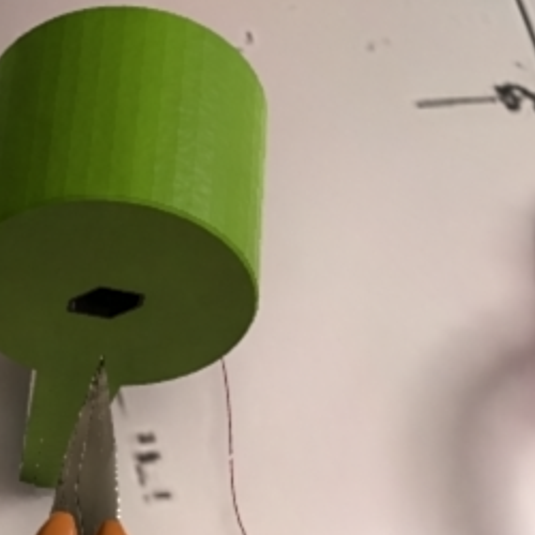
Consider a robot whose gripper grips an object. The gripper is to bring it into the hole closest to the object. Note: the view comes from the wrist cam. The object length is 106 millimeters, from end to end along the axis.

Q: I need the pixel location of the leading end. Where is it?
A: (101, 358)

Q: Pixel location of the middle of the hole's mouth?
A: (105, 303)

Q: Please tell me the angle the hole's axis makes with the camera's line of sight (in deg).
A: 54

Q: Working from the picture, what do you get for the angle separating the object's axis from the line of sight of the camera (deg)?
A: 57

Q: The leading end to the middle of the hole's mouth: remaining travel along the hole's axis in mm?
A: 11.8 mm

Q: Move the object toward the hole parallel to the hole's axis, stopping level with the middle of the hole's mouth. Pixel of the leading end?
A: (108, 289)

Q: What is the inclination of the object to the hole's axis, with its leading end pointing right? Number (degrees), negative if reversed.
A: 0

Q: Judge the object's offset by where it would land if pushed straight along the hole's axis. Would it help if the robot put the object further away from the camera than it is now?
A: Yes

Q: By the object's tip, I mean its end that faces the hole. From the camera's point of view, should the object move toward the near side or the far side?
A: Toward the far side.
